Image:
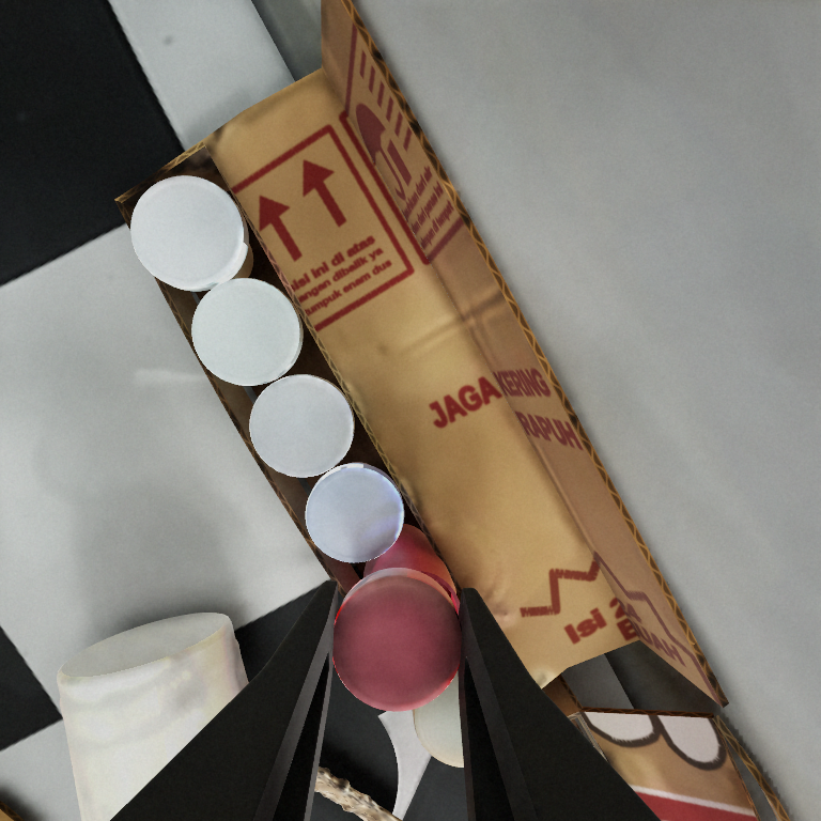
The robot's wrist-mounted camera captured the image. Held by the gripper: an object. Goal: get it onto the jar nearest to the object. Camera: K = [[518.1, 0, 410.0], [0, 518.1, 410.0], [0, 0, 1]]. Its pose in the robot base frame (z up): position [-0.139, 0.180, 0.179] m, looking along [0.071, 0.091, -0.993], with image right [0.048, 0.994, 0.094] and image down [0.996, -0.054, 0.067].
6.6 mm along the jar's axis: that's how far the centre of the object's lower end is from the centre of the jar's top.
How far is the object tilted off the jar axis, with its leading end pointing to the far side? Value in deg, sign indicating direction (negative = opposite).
10
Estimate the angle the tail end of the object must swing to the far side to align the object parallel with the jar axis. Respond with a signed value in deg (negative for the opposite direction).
10
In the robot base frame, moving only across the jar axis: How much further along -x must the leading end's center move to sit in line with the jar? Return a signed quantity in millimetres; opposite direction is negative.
-0.4
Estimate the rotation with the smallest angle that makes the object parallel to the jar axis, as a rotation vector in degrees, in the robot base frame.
[-4, 9, 0]
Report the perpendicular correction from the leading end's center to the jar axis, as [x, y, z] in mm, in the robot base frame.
[0.4, 4.8, 0.0]
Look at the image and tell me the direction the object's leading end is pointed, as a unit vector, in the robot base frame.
[0.16, 0.06, -0.99]
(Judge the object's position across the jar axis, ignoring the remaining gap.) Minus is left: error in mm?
-4.7 mm
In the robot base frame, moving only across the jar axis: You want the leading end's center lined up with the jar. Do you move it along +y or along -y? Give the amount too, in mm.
+y, 4.8 mm
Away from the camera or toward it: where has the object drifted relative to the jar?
Toward it
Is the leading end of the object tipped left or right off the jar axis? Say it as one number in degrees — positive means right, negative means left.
3
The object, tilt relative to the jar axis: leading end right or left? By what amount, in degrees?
Right, 3°
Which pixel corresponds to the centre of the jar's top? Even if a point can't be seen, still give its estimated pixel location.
x=413, y=617
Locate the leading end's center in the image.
x=397, y=630
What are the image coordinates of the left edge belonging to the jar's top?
x=365, y=628
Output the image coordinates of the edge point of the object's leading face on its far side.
x=408, y=694
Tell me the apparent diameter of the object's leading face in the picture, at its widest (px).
128 px
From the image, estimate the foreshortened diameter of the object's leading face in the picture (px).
123 px
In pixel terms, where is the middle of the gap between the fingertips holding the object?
x=399, y=601
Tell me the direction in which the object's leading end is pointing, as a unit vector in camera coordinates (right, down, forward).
[-0.02, 0.09, 1.00]
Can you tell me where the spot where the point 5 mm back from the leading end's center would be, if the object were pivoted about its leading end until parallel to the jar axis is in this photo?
x=398, y=640
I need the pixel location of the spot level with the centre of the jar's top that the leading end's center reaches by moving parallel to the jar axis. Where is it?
x=395, y=618
